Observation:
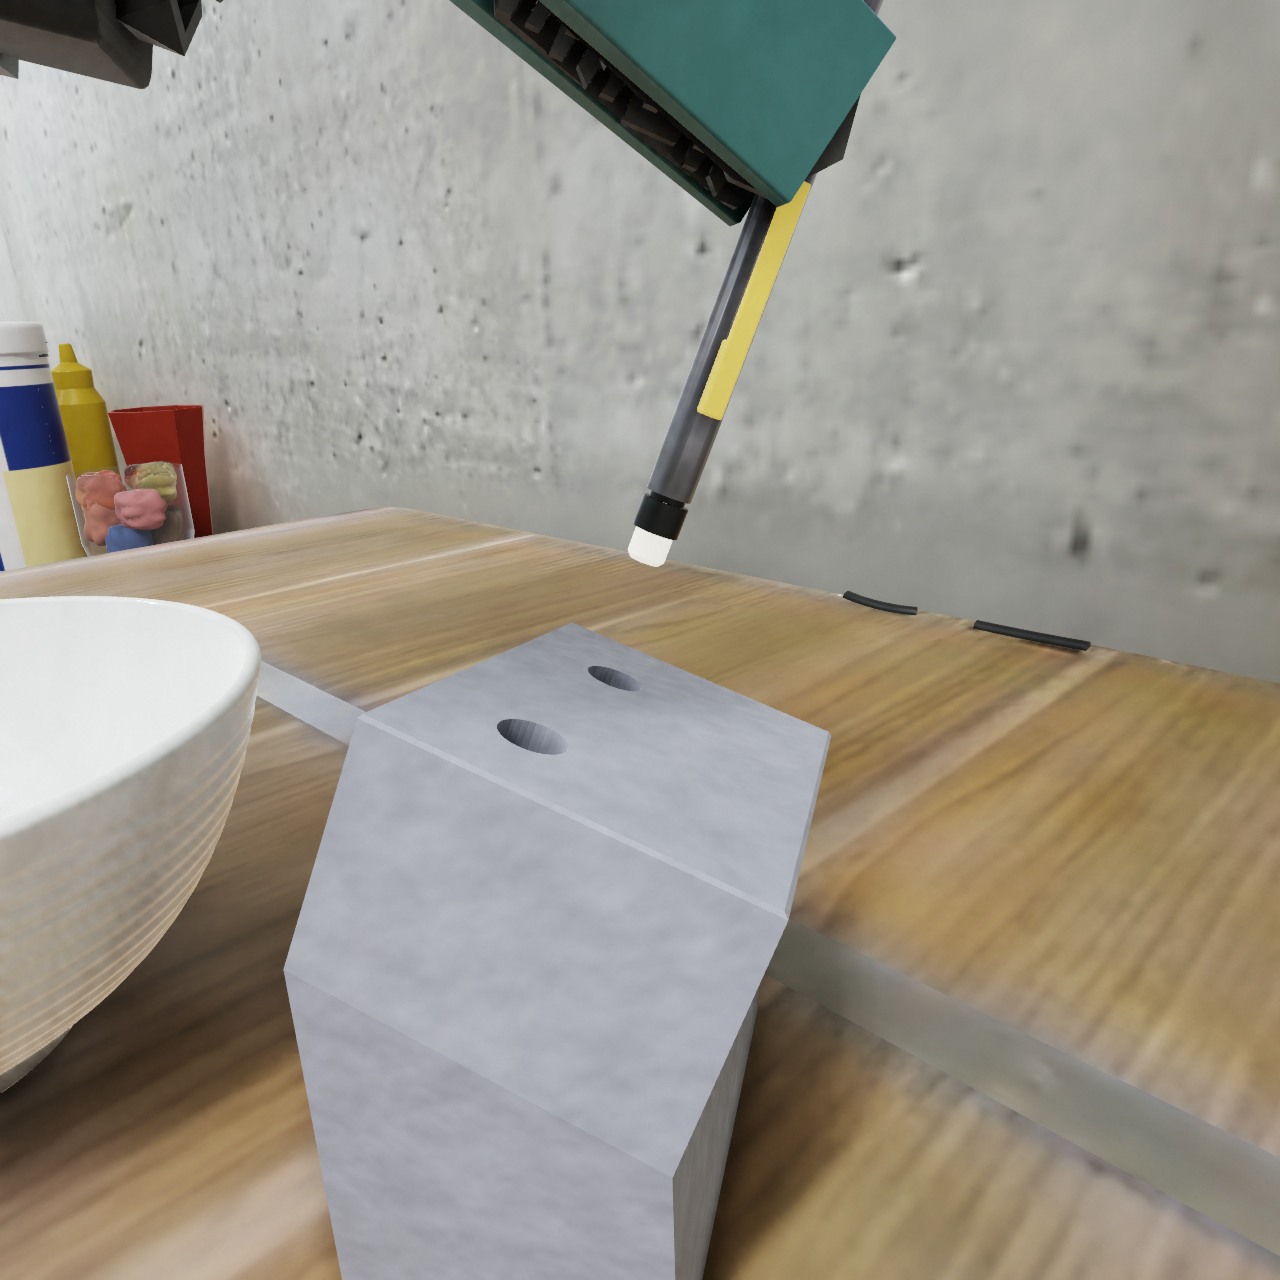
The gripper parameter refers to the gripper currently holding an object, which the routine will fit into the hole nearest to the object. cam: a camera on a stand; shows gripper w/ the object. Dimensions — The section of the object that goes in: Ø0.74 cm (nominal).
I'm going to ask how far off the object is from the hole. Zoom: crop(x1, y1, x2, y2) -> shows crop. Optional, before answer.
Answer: crop(480, 370, 900, 790)
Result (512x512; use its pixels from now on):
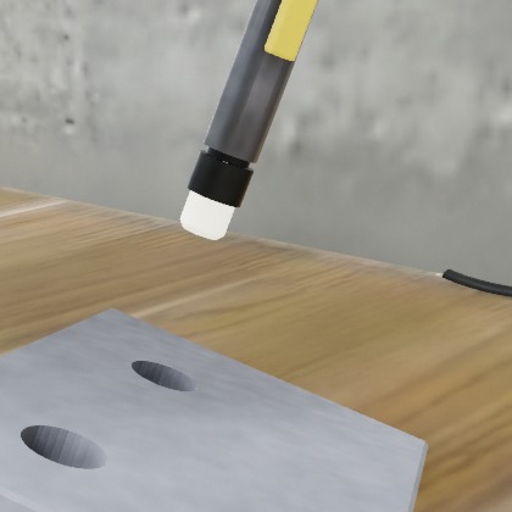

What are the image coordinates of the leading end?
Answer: (200, 232)

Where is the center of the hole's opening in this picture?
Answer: (164, 375)

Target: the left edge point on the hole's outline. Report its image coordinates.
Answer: (131, 363)

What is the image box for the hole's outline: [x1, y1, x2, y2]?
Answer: [131, 360, 197, 391]

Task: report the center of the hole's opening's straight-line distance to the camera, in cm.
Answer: 14.5 cm

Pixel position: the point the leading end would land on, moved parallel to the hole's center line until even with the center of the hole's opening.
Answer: (154, 359)

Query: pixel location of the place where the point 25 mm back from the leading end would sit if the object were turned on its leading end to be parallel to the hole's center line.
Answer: (267, 46)

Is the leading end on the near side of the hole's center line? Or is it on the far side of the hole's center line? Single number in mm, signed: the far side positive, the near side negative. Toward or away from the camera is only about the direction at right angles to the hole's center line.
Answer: 5.6

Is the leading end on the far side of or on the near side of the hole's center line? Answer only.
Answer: far side

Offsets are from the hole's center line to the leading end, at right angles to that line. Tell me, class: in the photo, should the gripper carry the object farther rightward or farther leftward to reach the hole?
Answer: It should carry it farther rightward.

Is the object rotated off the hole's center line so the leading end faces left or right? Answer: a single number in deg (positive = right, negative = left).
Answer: -0.7

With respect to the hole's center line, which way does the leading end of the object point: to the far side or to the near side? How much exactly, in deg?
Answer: near side, 0.7°
